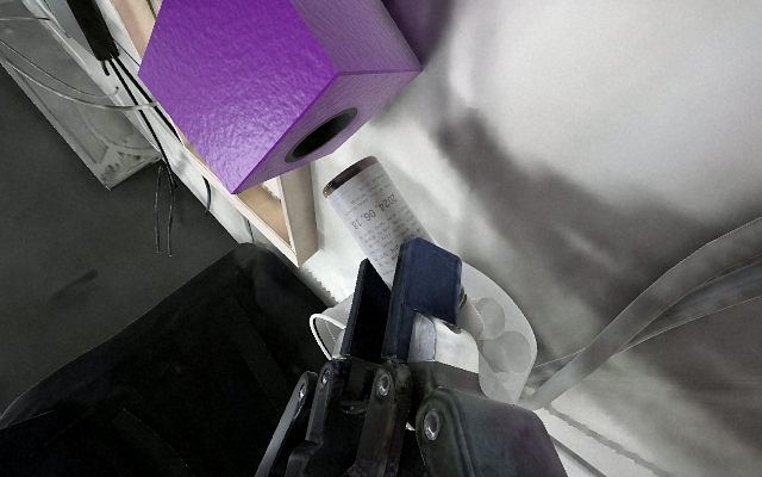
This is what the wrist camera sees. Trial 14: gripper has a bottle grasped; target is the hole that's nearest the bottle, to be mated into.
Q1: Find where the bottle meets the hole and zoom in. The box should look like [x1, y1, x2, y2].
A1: [230, 120, 410, 300]
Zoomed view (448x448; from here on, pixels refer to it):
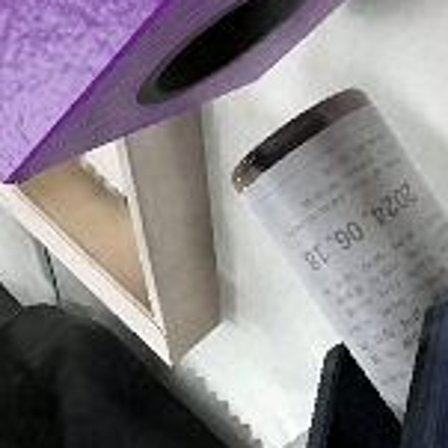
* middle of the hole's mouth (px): (229, 40)
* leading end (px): (292, 130)
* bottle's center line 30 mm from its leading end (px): (408, 297)
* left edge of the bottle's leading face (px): (227, 176)
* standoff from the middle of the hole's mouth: 14.9 mm
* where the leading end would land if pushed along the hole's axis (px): (231, 43)

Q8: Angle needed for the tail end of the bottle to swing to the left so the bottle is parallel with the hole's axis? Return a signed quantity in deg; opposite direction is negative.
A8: -1

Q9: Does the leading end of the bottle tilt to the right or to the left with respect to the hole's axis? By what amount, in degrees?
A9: right, 1°
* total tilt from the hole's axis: 3°
